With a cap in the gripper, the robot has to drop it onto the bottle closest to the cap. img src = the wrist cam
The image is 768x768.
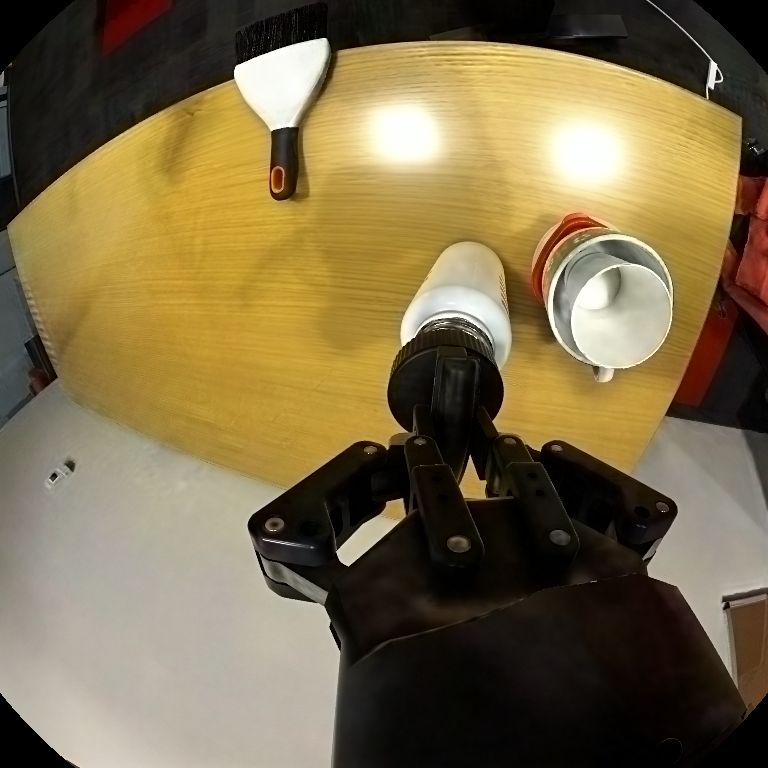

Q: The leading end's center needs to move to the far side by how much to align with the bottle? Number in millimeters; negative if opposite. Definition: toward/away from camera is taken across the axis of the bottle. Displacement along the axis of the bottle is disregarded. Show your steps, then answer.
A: Leading end at (444, 378), bottle at (450, 364)
Gap along the axis ≈ 28.7 mm
Pushed straight on, it lands at (449, 356)
Its miss has a component of 8.2 px to the near side
Scale that way ≈ 1.22 px/mm
Offset = 8.2 / 1.22 = 6.7 mm
=> 6.7
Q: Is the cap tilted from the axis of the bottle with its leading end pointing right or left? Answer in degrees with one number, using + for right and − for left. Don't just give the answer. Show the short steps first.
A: Leading end at (444, 378)
50 mm back along its center line: (448, 429)
If it were straight, that would be at (430, 431)
The difference has a component of 17.6 px right
At about 1.95 px/mm, that's 17.6 / 1.95 = 9.0 mm
Its tail end leans asin(9.0 / 50) = 10° that way, so its leading end points left
=> -10
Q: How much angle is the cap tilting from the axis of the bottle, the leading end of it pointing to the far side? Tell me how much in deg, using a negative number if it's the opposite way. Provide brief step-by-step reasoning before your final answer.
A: Leading end at (444, 378)
50 mm back along its center line: (448, 429)
If it were straight, that would be at (430, 431)
The difference has a component of 4.8 px to the near side
At about 1.44 px/mm, that's 4.8 / 1.44 = 3.3 mm
Its tail end leans asin(3.3 / 50) = 4° that way, so its leading end points to the far side
=> 4
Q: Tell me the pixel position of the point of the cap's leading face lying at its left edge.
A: (390, 369)
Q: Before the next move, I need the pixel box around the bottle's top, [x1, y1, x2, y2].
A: [410, 326, 490, 397]
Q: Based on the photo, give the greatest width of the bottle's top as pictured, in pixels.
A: 83
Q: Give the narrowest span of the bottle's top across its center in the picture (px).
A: 70
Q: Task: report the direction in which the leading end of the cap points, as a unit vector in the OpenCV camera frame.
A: [0.10, -0.54, 0.84]
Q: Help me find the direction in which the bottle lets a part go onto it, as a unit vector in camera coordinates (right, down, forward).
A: [0.28, -0.55, 0.78]
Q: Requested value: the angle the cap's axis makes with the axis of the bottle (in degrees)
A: 11
